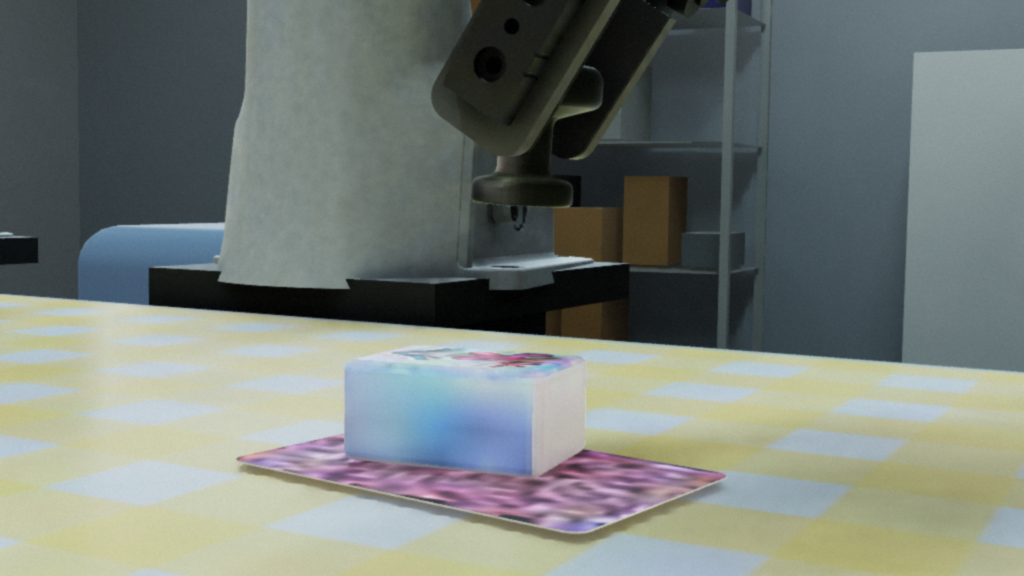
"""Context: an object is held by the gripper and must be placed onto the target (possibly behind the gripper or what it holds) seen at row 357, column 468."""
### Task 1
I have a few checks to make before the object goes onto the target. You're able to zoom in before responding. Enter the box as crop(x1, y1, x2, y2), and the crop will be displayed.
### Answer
crop(210, 6, 780, 576)
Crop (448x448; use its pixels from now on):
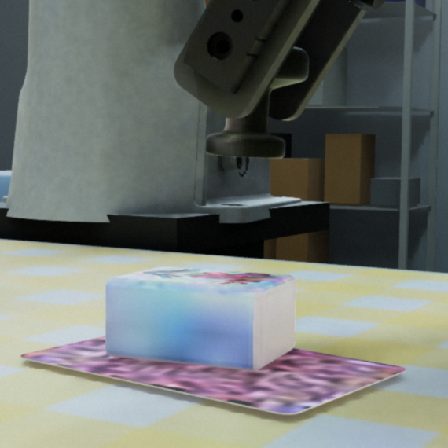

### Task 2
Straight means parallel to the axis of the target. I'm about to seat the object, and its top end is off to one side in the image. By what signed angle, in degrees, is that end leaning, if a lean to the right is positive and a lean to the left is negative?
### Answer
2°

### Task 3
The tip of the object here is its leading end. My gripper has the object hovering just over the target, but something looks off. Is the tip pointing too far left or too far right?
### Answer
Too far left.

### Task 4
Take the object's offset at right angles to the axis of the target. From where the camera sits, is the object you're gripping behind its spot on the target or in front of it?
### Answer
Behind

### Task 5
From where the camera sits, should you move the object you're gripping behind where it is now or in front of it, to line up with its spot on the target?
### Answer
In front

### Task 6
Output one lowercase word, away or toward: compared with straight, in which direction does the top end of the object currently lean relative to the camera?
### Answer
toward

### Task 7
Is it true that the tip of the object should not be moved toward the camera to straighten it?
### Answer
No

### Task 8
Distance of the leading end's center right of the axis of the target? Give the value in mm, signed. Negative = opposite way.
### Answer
10.5
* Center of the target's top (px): (203, 276)
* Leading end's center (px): (244, 155)
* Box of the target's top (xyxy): [103, 265, 298, 289]
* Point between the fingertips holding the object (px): (247, 80)
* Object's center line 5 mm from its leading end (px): (245, 136)
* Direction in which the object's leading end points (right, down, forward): [-0.06, 0.99, 0.11]
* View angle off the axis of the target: 82 deg
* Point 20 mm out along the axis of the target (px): (203, 199)
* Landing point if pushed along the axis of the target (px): (242, 274)
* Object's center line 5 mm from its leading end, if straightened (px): (244, 136)
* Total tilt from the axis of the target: 3 deg
